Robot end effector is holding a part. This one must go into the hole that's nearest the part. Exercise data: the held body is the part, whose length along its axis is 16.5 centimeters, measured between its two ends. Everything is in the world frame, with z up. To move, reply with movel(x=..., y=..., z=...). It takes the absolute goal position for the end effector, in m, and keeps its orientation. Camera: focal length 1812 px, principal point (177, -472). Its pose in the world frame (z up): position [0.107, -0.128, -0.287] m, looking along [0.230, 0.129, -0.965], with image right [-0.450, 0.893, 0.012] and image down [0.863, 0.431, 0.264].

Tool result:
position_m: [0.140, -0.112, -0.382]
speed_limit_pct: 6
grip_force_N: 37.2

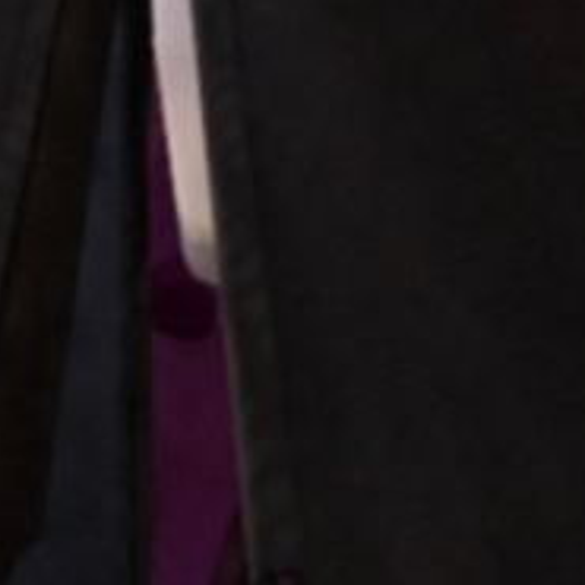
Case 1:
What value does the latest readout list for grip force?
37.2 N

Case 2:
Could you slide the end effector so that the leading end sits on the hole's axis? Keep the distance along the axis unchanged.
movel(x=0.142, y=-0.114, z=-0.380)
